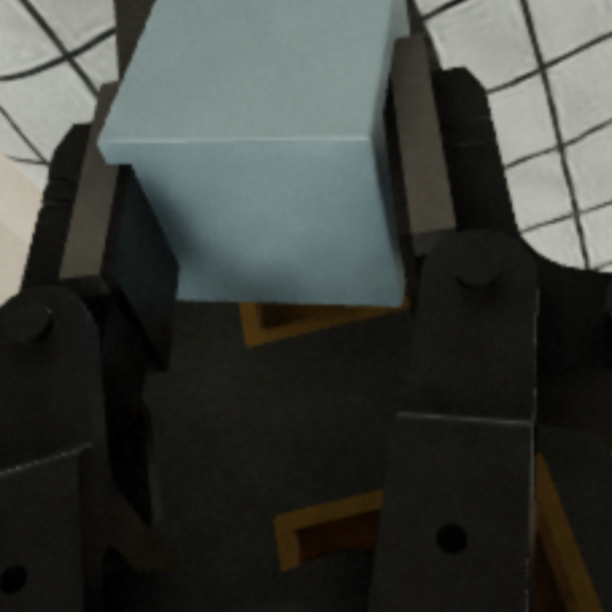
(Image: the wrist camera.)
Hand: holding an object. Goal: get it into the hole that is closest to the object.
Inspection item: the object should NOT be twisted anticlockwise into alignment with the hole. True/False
False
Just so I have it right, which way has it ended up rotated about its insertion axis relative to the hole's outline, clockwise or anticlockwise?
Clockwise
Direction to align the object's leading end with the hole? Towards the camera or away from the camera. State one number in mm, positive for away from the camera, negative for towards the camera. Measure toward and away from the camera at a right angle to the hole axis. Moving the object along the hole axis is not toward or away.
+19.9
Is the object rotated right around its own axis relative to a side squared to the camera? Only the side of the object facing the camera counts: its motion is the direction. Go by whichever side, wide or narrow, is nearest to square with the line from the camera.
no
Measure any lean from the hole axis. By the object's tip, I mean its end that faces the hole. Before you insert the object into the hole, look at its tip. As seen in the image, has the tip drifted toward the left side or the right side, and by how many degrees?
The right side, 2 degrees
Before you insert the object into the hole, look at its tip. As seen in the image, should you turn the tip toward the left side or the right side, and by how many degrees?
The left side, 2 degrees
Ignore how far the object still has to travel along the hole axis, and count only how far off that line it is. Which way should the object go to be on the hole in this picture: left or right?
right
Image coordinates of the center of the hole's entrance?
(338, 230)
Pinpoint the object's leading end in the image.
(305, 211)
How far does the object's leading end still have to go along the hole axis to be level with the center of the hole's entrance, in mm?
29.1 mm
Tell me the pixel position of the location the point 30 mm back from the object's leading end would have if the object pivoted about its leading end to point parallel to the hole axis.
(271, 68)
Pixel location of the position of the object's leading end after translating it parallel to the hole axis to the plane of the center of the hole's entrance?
(329, 316)
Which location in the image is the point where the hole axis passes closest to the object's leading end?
(317, 123)
